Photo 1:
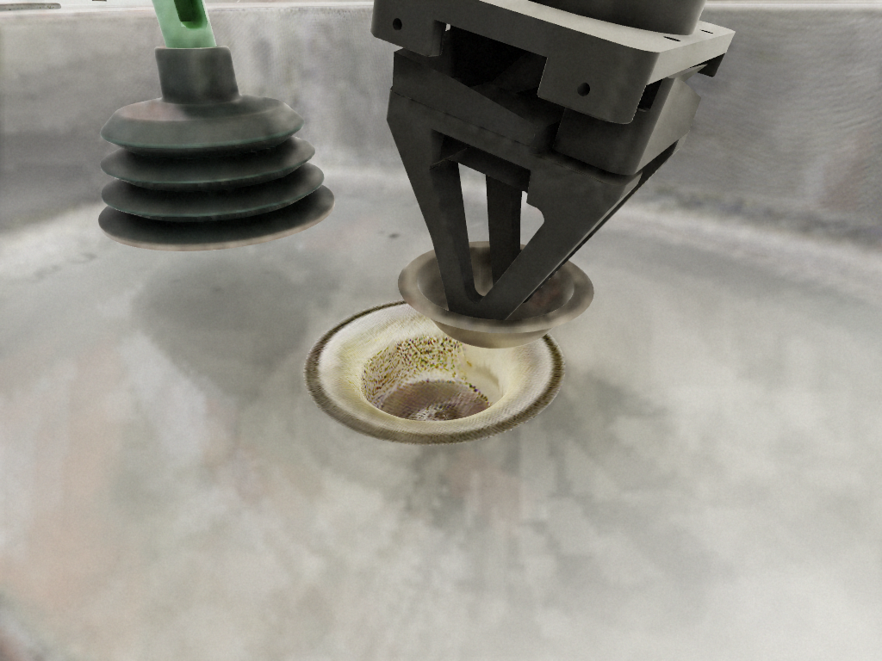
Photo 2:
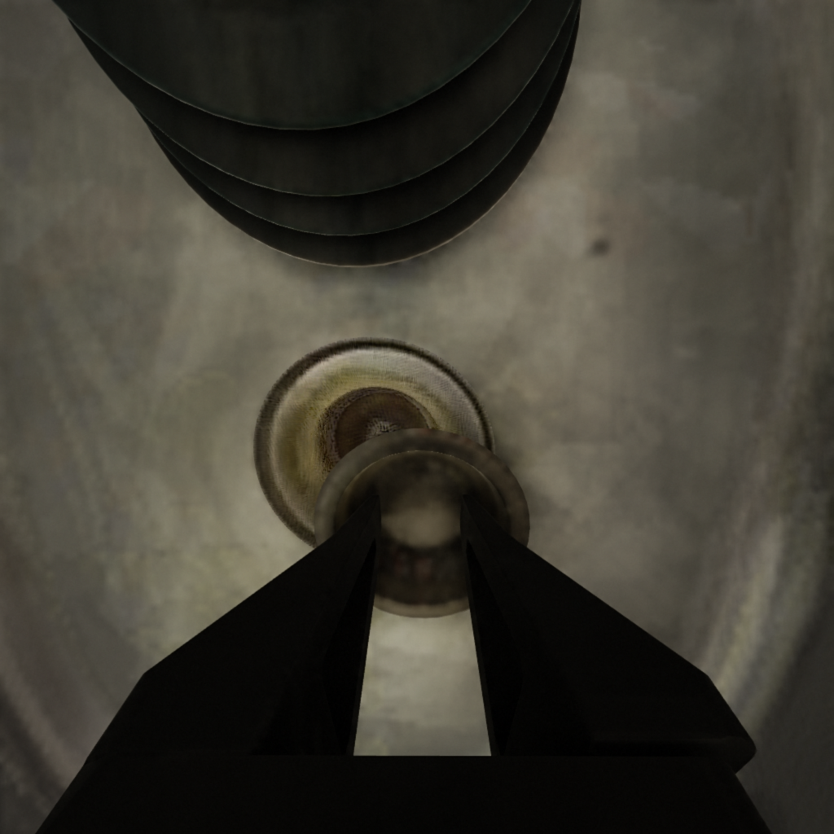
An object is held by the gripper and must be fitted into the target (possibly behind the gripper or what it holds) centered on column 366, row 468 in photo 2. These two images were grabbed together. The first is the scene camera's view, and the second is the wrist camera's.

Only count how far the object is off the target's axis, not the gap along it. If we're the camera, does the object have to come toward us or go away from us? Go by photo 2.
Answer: toward us
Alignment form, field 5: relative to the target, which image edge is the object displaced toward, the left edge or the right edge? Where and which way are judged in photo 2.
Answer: Right edge
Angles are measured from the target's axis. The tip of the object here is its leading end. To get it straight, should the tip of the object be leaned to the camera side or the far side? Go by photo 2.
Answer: Lean it 2° to the far side.
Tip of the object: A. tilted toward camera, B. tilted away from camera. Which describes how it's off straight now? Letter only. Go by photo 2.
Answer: A
